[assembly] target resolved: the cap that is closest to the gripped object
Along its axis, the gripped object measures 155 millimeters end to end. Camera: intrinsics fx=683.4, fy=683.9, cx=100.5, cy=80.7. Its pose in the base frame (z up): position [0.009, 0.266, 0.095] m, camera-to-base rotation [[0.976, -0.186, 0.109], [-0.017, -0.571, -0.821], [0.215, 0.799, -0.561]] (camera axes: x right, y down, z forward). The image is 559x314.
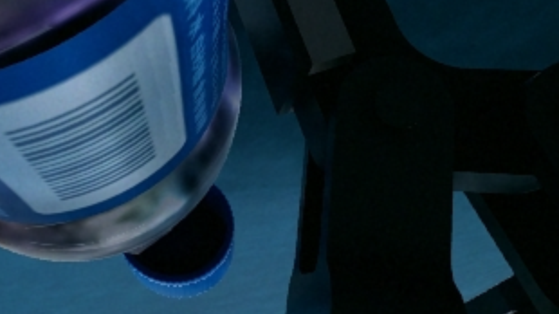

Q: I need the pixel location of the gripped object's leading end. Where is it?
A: (127, 203)

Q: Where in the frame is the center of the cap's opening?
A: (174, 223)

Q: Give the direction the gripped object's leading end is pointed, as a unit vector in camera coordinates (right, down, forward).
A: [0.20, 0.50, 0.84]

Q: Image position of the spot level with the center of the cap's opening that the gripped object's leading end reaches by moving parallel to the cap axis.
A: (136, 227)

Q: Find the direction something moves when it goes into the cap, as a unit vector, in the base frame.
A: [0.17, -0.98, -0.01]

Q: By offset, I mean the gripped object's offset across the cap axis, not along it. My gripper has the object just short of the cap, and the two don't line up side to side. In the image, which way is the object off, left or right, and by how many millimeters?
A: Left, 9.5 mm

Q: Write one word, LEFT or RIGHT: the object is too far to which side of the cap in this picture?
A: LEFT

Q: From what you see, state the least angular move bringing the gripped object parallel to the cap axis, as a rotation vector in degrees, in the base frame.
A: [-1, 0, -1]

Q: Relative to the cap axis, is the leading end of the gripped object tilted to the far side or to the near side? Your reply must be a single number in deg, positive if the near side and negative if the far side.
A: -1

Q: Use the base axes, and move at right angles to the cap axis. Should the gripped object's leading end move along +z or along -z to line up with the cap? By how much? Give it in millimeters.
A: +z, 1.9 mm

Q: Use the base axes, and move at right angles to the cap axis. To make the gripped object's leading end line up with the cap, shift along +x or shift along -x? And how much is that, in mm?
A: +x, 9.5 mm

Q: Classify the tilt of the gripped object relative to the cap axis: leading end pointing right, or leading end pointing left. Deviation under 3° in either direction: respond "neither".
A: neither

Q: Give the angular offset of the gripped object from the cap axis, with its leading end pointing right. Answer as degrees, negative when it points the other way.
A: 1
